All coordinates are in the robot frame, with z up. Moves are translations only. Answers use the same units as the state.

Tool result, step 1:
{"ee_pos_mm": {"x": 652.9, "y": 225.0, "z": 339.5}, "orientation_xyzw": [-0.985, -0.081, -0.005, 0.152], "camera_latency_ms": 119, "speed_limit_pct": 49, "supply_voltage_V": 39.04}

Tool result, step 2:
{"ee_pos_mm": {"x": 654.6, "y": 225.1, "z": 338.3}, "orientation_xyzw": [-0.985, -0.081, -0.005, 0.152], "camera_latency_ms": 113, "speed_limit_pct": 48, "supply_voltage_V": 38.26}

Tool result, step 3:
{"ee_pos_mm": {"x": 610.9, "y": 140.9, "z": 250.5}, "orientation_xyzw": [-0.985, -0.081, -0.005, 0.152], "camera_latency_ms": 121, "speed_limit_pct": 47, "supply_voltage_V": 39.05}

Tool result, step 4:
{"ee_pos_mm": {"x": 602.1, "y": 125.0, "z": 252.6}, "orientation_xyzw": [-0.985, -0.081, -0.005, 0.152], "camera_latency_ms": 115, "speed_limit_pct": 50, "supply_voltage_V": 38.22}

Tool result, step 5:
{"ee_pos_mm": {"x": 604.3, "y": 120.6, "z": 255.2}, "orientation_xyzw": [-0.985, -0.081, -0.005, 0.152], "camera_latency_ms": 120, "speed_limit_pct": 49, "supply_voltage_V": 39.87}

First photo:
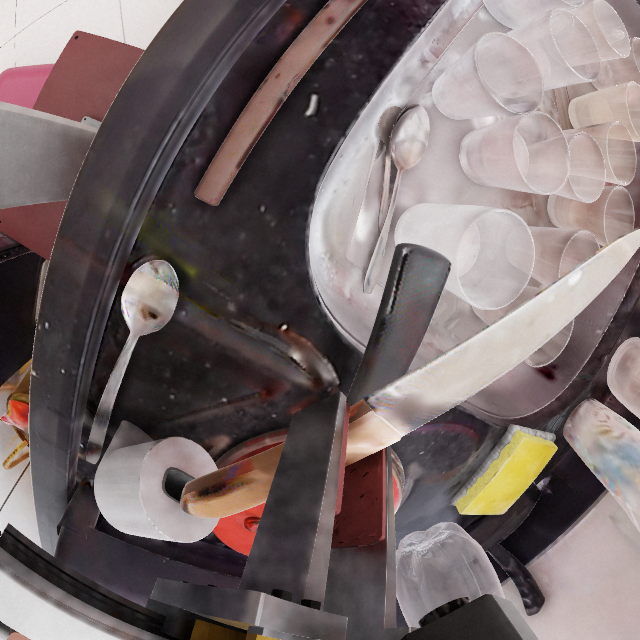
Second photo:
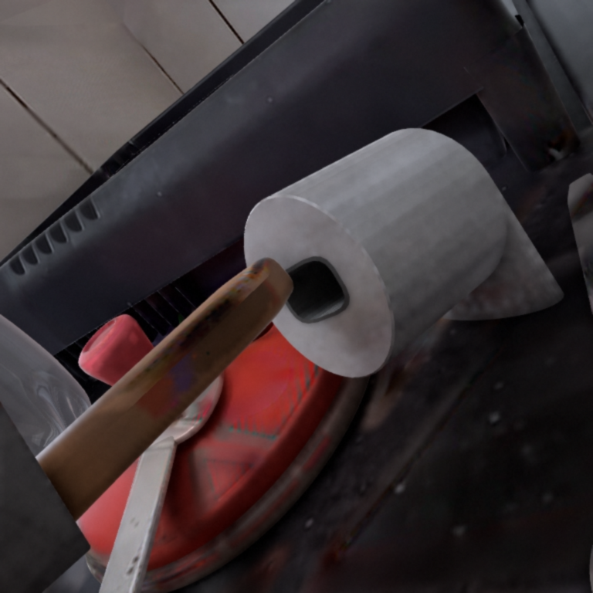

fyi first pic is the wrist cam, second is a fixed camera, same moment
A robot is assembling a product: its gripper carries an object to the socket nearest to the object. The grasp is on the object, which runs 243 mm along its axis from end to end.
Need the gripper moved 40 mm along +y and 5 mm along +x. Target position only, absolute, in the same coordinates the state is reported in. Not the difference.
{"x": 609.3, "y": 160.6, "z": 255.2}
